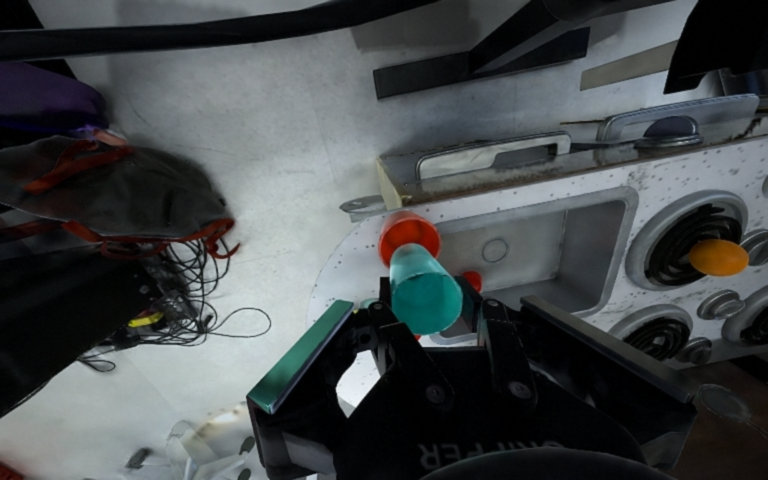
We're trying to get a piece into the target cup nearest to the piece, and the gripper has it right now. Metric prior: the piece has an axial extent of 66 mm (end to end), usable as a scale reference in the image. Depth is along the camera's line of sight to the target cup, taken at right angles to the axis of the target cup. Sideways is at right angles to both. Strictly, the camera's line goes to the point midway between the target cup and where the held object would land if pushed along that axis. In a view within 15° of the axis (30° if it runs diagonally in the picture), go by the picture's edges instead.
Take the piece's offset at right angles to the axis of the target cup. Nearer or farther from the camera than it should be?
farther
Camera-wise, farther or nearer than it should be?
Farther
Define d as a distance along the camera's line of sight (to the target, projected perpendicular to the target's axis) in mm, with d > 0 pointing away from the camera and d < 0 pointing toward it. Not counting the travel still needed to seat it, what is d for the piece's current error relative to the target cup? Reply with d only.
11
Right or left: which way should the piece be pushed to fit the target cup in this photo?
It should be pushed to the right.
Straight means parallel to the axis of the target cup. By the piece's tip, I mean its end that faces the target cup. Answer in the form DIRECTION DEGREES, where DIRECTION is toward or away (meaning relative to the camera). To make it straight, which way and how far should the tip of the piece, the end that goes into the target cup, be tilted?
toward 5
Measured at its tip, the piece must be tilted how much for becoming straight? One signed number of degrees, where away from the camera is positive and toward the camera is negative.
-5°
